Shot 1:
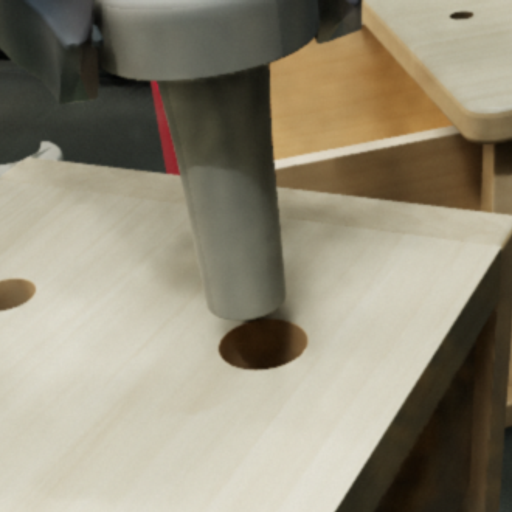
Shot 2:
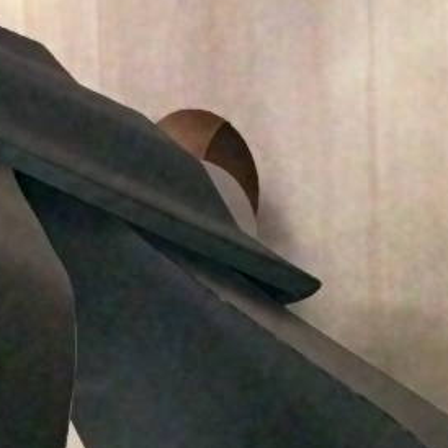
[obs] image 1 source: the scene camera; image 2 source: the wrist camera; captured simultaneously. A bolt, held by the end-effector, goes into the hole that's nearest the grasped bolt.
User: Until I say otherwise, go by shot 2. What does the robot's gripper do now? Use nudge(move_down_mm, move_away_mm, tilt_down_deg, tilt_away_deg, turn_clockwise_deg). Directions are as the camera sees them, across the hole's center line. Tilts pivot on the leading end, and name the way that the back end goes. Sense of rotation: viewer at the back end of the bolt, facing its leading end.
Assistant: nudge(-4.4, 4.3, -1, 1, 0)
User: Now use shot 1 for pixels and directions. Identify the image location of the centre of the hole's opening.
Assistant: (263, 343)
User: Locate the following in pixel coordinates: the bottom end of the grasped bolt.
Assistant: (246, 300)
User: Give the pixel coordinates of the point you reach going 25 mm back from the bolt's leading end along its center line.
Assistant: (226, 166)
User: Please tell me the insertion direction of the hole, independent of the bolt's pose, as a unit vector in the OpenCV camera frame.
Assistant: [0.11, 0.74, 0.66]
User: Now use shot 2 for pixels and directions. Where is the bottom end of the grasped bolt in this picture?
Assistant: (196, 234)
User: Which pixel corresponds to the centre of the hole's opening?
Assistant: (192, 189)
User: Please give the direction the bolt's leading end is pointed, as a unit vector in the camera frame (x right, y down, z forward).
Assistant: [0.61, -0.03, 0.79]
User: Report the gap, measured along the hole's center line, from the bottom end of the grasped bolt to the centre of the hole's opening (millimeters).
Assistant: 5.8
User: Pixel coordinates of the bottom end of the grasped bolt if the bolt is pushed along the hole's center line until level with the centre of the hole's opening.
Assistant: (232, 230)
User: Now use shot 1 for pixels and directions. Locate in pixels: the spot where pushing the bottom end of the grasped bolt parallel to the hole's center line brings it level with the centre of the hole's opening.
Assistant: (250, 327)
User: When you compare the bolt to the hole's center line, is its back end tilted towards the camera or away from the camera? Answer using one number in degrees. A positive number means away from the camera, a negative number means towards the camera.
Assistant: +1
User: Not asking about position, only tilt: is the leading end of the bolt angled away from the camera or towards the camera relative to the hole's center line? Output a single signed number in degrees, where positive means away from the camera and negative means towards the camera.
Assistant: -1
